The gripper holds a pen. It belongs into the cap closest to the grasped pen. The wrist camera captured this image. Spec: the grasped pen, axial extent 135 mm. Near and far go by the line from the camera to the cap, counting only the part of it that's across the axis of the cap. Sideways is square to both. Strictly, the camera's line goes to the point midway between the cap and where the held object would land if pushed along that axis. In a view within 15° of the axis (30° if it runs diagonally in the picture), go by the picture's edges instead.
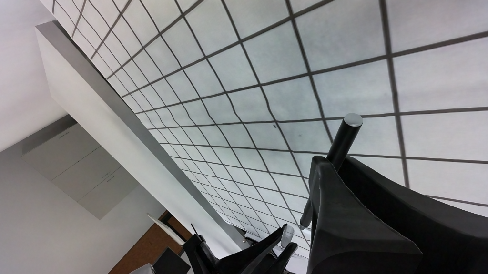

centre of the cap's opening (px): (289, 230)
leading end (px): (301, 228)
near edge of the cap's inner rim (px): (287, 235)
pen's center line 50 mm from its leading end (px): (313, 204)
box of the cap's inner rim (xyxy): [284, 225, 294, 235]
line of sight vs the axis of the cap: 19.7°
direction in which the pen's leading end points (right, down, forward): [0.04, 0.68, 0.73]

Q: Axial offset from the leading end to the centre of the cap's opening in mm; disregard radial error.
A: Hard to tell at this size: probably 0 to 12 mm. A closer look would help.
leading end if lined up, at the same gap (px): (290, 228)
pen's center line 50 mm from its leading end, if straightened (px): (312, 204)
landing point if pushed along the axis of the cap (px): (300, 230)

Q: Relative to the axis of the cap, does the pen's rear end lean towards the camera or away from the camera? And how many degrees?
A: away, 0.9°

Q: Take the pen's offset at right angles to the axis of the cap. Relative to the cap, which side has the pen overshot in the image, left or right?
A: Right
